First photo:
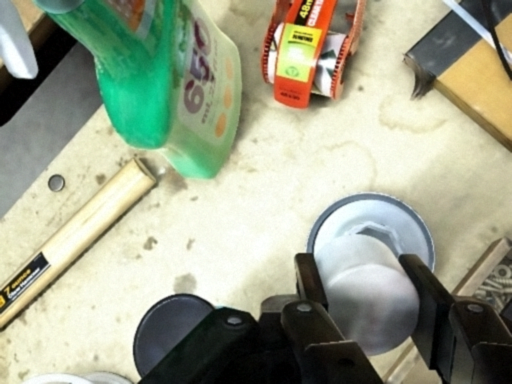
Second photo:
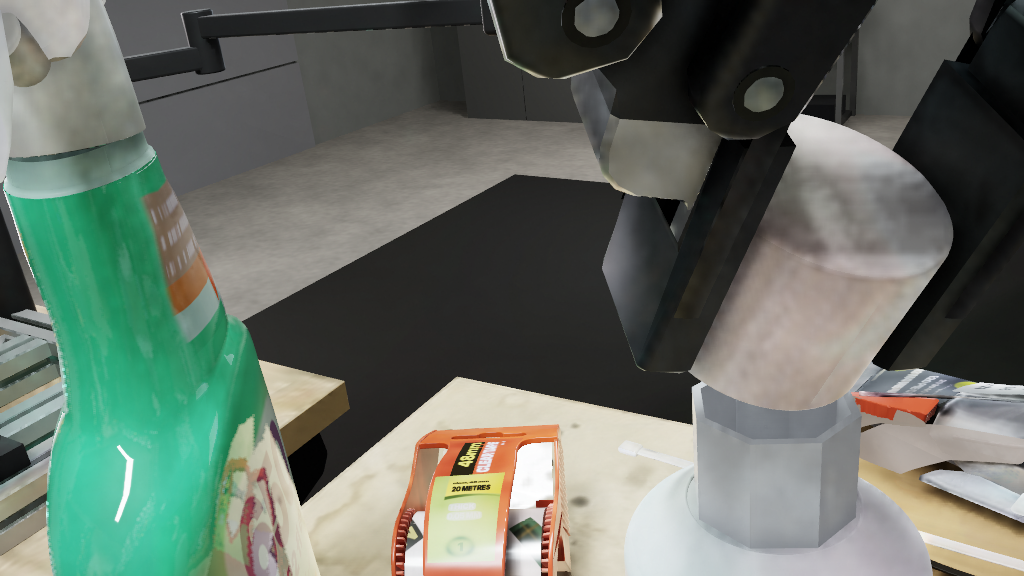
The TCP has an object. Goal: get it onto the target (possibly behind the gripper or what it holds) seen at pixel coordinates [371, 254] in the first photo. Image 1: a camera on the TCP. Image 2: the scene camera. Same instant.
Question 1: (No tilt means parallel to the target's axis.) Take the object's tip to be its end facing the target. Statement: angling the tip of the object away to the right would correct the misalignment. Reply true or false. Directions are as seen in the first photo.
true

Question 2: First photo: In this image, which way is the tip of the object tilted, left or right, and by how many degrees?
Left, 11 degrees

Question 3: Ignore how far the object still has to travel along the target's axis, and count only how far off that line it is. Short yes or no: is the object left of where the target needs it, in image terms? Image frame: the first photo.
Yes

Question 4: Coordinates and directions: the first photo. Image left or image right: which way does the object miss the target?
Image left

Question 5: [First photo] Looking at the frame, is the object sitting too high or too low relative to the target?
Too low

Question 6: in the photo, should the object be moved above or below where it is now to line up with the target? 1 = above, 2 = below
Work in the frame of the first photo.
1

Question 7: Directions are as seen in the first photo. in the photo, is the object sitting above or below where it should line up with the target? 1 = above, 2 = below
2

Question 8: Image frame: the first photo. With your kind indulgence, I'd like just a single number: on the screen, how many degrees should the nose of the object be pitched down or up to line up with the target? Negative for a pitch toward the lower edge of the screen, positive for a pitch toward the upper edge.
-25°

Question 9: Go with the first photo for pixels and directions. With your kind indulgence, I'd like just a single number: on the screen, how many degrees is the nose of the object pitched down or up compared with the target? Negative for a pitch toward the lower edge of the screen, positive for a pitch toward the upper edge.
+25°

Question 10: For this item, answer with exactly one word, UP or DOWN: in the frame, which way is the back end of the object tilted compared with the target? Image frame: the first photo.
DOWN
